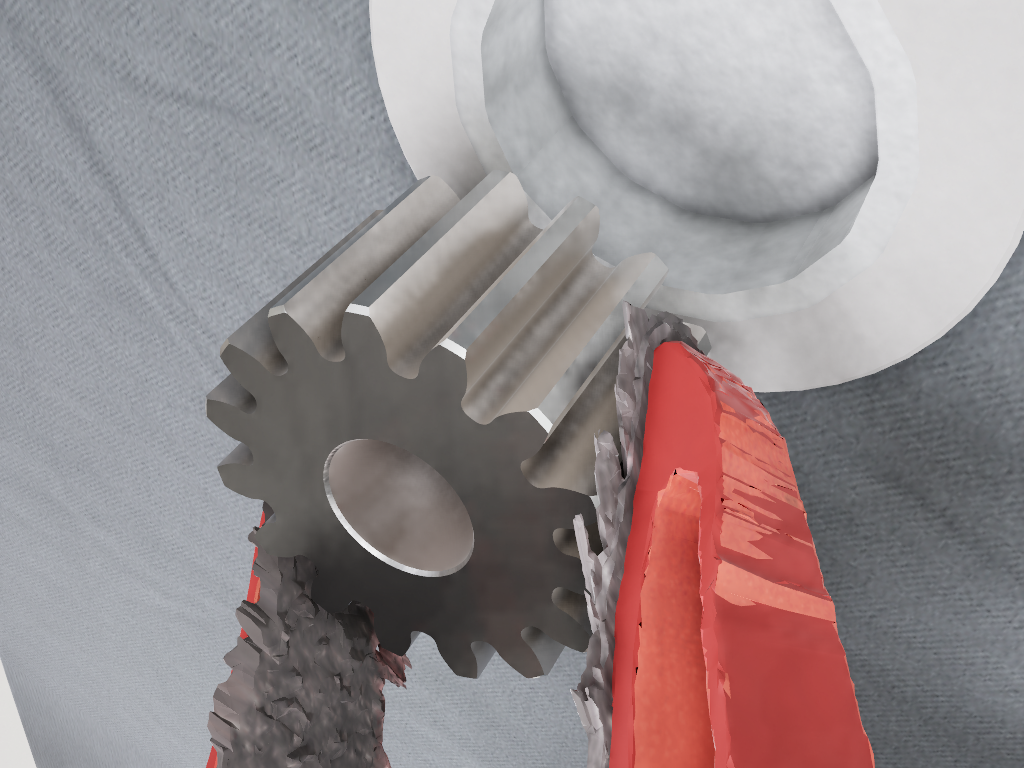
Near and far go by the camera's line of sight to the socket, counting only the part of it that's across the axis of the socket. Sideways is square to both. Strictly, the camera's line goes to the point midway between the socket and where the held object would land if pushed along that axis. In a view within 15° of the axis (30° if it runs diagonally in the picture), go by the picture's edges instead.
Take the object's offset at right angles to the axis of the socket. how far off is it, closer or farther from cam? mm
farther, 17.7 mm
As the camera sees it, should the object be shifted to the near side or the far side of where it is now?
the near side
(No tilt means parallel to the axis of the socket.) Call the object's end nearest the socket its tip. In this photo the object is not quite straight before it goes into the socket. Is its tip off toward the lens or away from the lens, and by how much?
Away from the lens, 6°
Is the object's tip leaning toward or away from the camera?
It's leaning away from the camera.
